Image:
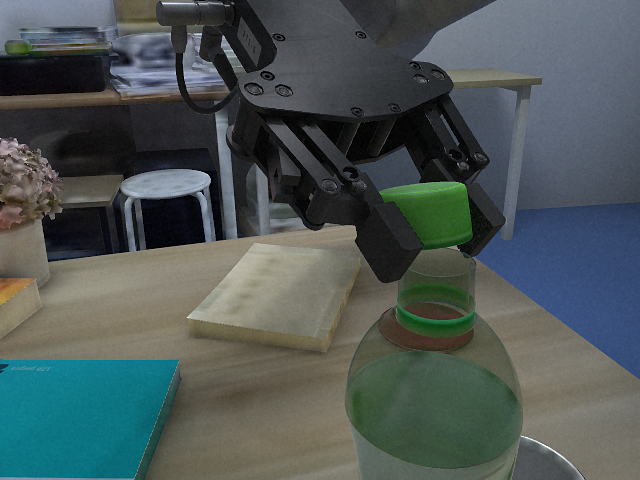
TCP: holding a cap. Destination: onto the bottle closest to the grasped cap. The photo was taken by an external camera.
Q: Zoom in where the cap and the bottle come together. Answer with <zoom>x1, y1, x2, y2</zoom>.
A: <zoom>300, 150, 500, 350</zoom>
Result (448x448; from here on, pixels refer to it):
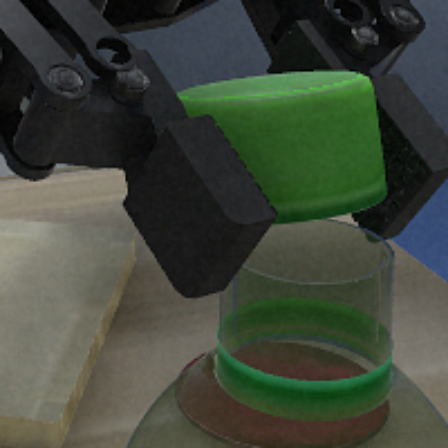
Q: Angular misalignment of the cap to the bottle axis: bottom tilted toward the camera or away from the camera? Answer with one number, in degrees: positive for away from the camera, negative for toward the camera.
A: -11
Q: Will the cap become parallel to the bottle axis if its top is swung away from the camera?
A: no
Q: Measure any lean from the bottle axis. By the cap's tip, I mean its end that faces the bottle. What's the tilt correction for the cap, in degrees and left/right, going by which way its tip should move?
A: 9° left
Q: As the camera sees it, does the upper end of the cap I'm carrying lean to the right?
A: No
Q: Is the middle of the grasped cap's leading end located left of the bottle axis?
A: yes
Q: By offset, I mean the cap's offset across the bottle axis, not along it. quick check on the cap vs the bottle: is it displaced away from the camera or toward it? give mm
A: away from the camera, 3 mm
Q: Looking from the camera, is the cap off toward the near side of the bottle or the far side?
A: Far side
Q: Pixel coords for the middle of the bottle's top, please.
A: (307, 249)
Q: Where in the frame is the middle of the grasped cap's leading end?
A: (282, 203)
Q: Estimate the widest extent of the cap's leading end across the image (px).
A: 207
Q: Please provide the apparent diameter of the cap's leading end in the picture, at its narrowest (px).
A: 40
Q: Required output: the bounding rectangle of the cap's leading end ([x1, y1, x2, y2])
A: [180, 182, 386, 226]
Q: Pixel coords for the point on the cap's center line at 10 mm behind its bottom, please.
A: (275, 136)
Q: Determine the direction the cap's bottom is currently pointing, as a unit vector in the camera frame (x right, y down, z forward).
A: [0.12, 0.98, 0.18]
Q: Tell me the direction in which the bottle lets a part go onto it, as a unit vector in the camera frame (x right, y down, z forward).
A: [0.01, 0.92, 0.38]
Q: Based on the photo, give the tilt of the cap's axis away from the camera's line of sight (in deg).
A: 79
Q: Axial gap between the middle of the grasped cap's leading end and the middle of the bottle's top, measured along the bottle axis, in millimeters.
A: 6 mm
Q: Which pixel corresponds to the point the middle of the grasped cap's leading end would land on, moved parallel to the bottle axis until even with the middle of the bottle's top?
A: (279, 237)
